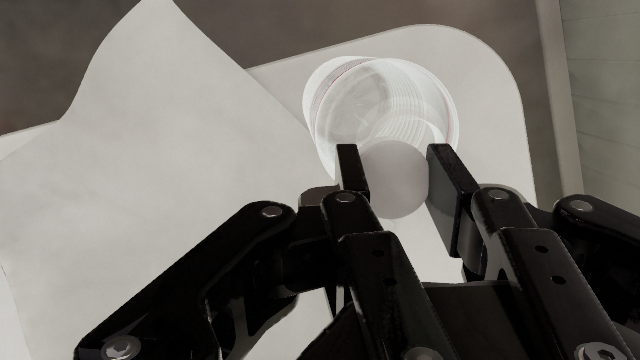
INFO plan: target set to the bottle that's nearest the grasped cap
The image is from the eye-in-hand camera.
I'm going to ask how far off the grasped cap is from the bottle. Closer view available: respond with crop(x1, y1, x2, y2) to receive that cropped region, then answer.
crop(260, 20, 480, 240)
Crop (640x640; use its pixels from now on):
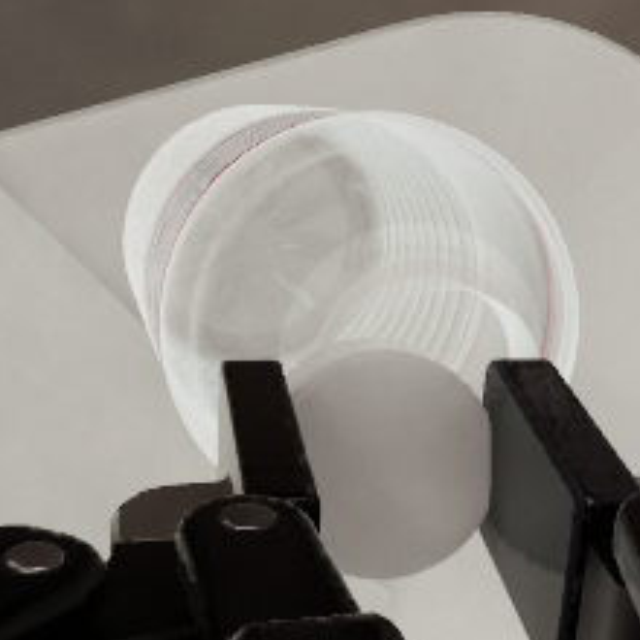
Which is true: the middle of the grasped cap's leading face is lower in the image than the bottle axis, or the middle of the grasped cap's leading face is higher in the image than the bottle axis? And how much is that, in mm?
Lower, 7.3 mm
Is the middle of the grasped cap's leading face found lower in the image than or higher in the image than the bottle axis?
Lower
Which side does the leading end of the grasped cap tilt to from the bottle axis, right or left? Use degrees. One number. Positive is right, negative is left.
3
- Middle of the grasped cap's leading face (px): (366, 450)
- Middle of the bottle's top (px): (422, 367)
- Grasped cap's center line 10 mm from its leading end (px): (379, 464)
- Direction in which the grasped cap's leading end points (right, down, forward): [-0.03, -0.17, 0.99]
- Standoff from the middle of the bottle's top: 15.0 mm
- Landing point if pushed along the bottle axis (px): (342, 422)
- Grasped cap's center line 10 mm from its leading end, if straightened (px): (384, 471)
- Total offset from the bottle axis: 12.7 mm
